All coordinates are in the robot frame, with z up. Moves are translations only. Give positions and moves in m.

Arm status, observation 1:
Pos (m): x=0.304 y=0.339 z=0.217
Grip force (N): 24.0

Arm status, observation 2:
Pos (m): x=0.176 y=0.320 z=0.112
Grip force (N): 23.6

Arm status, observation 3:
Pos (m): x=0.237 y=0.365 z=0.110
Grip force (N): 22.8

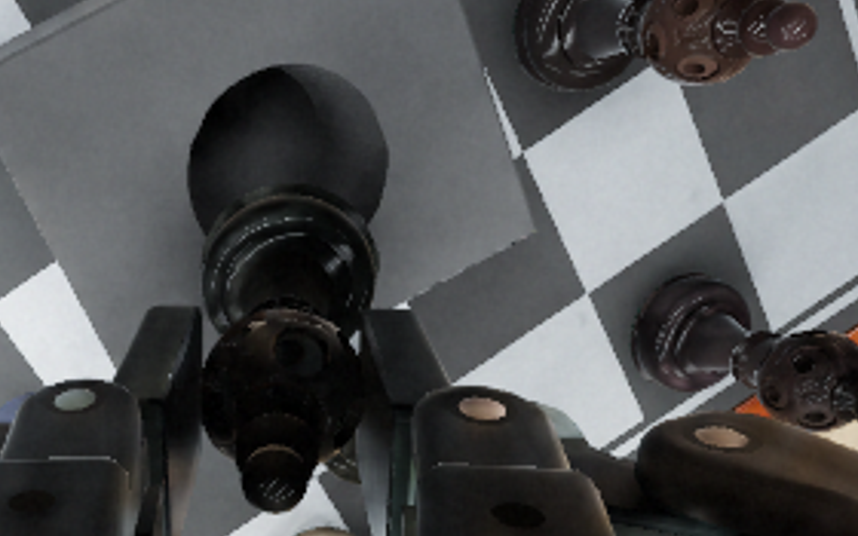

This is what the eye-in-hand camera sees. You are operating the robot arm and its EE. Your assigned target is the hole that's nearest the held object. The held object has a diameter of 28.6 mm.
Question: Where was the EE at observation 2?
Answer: x=0.176 y=0.320 z=0.112
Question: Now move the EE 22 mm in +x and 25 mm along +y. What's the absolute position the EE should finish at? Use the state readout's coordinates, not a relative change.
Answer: x=0.259 y=0.390 z=0.110
